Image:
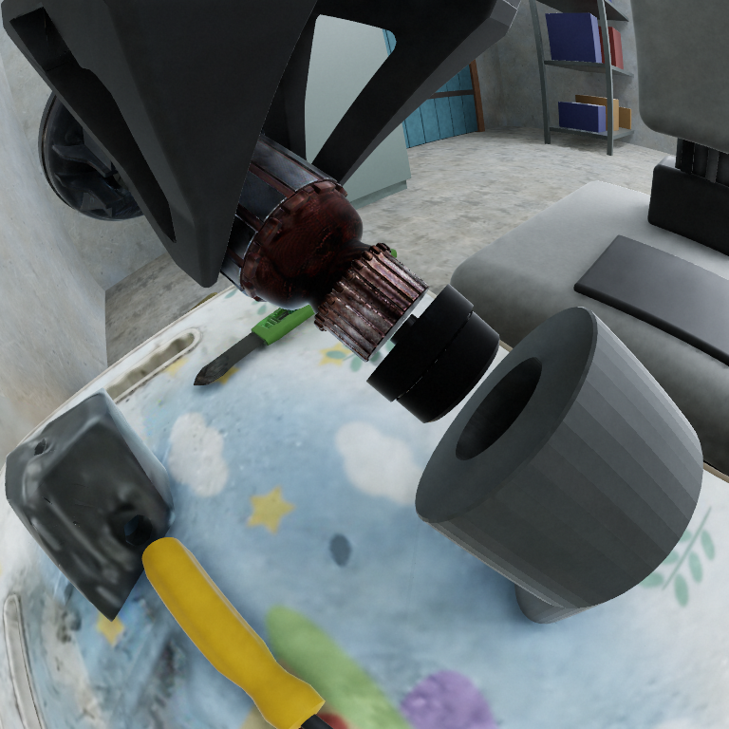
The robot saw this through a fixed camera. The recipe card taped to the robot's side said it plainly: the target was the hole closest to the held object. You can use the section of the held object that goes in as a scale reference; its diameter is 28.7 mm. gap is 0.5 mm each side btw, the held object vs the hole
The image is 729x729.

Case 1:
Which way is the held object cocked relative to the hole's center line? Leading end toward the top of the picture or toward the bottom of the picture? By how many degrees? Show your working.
Leading end at (463, 381)
50 mm back along its center line: (300, 245)
If it were straight, that would be at (296, 252)
The difference has a component of 7.6 px toward the top of the picture
At about 4.14 px/mm, that's 7.6 / 4.14 = 1.8 mm
Its back end leans asin(1.8 / 50) = 2° that way, so its leading end points toward the bottom of the picture
Final answer: 2° down

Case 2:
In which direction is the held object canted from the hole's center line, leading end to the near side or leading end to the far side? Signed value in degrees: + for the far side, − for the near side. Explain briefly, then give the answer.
If it were straight, the held object would be seen about 80° from end-on
It's seen about 79° from end-on
Its back end leans 80 - 79 = 1° to the near side, so its leading end points to the far side
Final answer: +1
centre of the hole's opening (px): (497, 407)
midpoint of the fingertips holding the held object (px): (250, 238)
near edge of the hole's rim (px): (514, 421)
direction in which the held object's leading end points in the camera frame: [0.76, 0.65, -0.05]
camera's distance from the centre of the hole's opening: 8.4 cm
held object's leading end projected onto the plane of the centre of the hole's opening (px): (496, 408)
